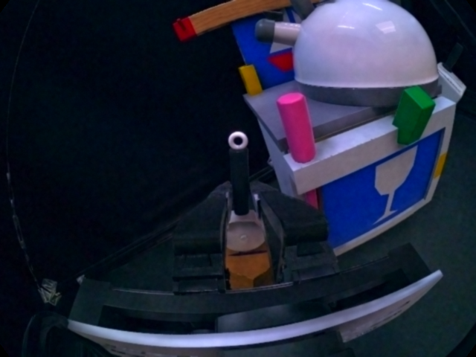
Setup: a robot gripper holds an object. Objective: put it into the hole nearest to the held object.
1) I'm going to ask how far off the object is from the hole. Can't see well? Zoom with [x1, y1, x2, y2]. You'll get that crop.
[160, 90, 350, 280]
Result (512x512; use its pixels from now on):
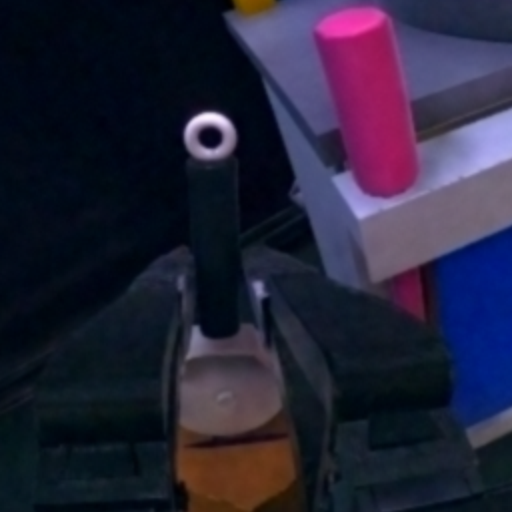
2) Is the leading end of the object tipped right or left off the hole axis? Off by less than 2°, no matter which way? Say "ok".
ok
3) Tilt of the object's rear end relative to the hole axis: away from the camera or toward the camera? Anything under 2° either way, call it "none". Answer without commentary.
none
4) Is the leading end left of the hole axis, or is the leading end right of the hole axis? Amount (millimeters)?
Left, 4 mm
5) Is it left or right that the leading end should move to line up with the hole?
Right
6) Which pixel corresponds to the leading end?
(227, 434)
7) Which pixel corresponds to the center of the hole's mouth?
(239, 441)
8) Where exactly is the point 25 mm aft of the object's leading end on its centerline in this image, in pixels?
(226, 388)
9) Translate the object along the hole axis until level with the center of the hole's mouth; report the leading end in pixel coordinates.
(228, 438)
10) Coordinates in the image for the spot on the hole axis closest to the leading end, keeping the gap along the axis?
(239, 436)
